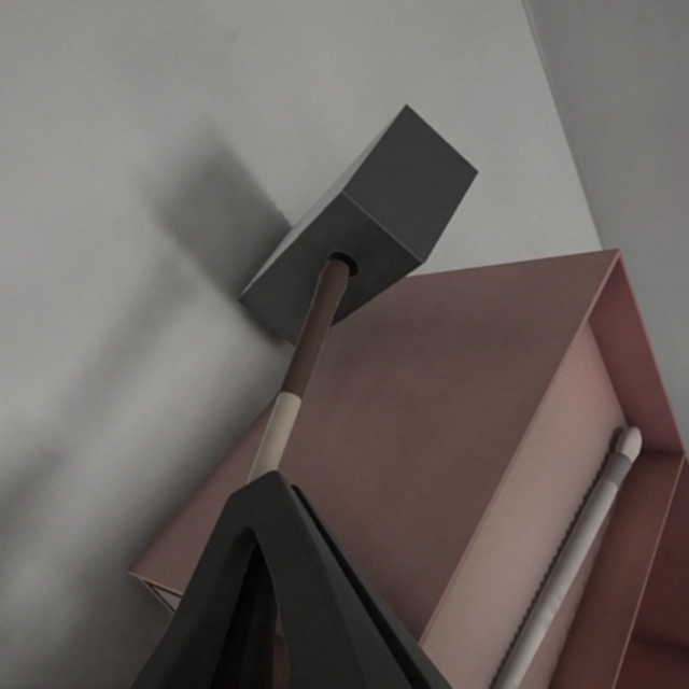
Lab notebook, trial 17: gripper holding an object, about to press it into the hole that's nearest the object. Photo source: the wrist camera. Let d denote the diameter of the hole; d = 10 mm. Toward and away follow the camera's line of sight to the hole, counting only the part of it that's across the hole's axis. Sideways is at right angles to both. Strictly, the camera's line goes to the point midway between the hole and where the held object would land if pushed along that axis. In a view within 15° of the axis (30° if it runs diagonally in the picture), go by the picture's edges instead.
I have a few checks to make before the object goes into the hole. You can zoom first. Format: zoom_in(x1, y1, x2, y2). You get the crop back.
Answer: zoom_in(250, 210, 400, 360)
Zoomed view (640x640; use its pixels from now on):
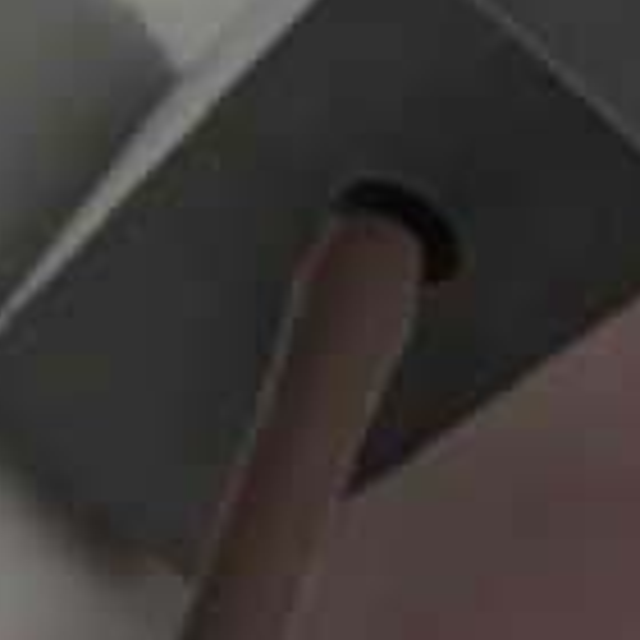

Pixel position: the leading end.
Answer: (374, 245)

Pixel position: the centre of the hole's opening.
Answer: (399, 232)

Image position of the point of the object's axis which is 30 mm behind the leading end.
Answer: (246, 598)

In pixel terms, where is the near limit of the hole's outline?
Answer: (423, 196)

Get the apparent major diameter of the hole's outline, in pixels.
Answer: 144 px

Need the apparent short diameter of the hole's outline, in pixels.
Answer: 85 px

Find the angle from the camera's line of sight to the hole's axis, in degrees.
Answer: 54°

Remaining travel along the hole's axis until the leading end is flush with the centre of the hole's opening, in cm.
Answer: 0.4 cm

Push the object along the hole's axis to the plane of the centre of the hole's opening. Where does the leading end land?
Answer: (403, 203)

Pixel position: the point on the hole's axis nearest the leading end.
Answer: (370, 274)

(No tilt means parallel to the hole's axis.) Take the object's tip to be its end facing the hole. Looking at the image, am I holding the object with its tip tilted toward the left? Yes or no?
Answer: Yes

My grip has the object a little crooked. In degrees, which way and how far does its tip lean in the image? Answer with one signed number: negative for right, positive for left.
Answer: 11°

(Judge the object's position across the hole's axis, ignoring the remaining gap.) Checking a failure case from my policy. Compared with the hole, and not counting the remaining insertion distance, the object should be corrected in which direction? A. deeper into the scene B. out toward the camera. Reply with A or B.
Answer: A

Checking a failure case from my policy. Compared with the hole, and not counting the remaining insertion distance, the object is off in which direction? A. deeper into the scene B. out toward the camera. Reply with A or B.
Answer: B
